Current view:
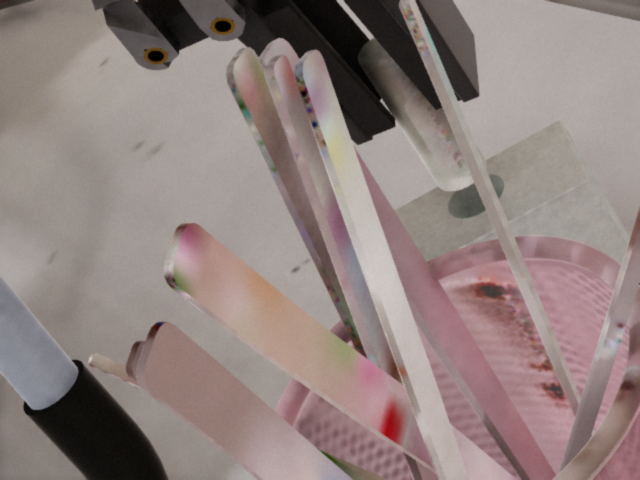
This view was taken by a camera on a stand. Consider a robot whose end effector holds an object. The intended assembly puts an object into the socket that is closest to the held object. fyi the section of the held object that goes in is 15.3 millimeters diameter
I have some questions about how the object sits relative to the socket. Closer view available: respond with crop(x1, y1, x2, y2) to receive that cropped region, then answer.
crop(330, 20, 560, 250)
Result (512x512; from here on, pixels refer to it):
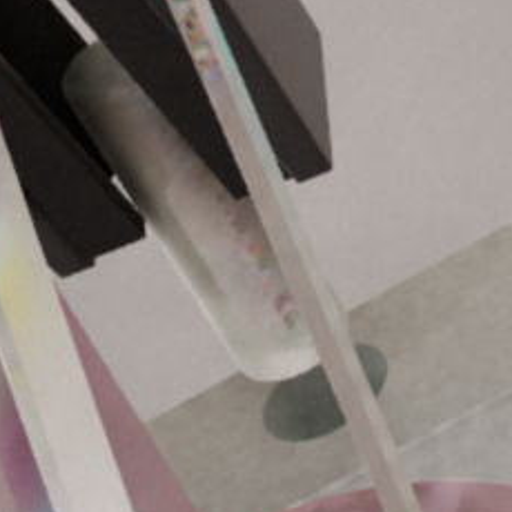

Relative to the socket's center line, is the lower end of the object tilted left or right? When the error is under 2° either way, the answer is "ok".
ok
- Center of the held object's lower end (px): (299, 349)
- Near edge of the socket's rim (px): (346, 425)
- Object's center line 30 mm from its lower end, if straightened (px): (185, 172)
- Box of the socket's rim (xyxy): [263, 343, 387, 441]

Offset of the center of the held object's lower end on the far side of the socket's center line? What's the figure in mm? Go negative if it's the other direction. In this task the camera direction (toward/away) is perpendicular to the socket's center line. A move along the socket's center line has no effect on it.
-0.3
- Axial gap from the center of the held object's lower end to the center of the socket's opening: 7.5 mm
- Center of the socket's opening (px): (325, 392)
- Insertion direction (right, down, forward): [0.50, 0.69, 0.53]
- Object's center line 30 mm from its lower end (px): (188, 165)
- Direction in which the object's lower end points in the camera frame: [0.48, 0.72, 0.50]

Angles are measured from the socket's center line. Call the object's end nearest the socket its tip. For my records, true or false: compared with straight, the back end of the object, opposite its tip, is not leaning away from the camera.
False
